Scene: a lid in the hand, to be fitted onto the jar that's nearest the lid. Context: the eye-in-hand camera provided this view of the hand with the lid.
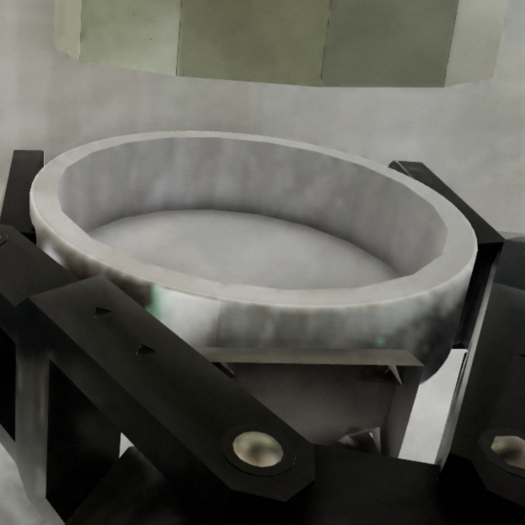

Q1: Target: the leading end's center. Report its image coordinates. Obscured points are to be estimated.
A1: [245, 196]
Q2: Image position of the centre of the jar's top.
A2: [261, 57]
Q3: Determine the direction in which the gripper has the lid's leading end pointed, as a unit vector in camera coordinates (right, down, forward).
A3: [0.05, -0.92, -0.39]
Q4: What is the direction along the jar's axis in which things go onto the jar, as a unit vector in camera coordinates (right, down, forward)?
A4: [0.05, -0.95, -0.31]
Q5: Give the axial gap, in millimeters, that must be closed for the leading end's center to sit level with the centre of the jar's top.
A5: 23.8 mm
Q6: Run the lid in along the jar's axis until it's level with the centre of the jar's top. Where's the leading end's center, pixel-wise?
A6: [260, 57]
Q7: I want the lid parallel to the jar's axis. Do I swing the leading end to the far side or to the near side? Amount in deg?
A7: far side, 5°
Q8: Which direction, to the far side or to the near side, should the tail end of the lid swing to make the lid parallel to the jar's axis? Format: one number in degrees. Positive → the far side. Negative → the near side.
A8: -5
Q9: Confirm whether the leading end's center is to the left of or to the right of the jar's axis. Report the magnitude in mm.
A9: left, 0.1 mm
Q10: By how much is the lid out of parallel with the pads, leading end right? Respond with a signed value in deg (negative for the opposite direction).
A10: 1
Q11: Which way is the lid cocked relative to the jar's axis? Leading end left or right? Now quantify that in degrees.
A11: right, 1°
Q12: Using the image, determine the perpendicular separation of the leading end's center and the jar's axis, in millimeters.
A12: 0.1 mm
